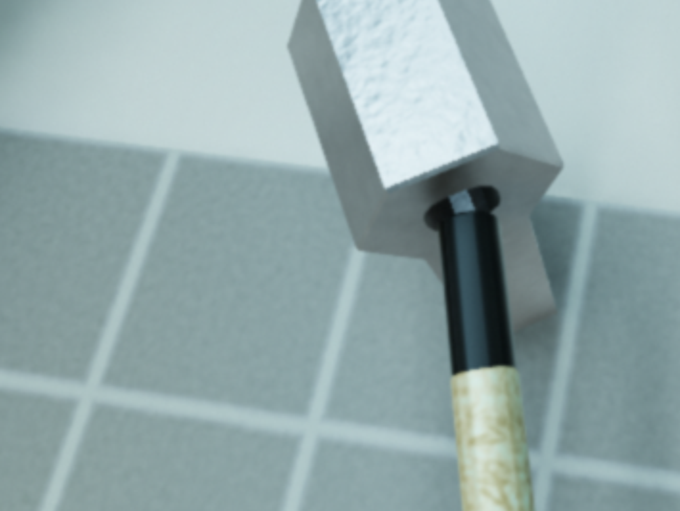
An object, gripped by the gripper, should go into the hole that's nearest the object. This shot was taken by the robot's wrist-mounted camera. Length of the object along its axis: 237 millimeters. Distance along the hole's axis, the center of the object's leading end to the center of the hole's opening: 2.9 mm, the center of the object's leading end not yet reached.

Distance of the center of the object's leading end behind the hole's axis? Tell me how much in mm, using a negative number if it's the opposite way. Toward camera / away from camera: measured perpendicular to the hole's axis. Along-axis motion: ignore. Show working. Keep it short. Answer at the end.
Leading end at [468, 219], hole at [462, 208]
Gap along the axis ≈ 2.9 mm
Pushed straight in, it lands at [460, 199]
Its miss has a component of 9.4 px toward the viewer
Scale that way ≈ 3.37 px/mm
Offset = 9.4 / 3.37 = 2.8 mm
Answer: -2.8
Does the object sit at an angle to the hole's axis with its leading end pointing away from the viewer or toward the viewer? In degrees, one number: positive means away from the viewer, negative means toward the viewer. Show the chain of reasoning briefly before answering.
If it were straight, the object would be seen about 67° from end-on
It's seen about 69° from end-on
Its back end leans 69 - 67 = 2° away from the viewer, so its leading end points toward the viewer
Answer: -2
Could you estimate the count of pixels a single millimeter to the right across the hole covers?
8.2
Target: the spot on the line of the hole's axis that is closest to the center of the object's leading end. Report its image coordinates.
[470, 228]
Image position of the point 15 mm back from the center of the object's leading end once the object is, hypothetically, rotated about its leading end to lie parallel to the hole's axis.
[513, 331]
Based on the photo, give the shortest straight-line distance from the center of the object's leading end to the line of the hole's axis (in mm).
2.8
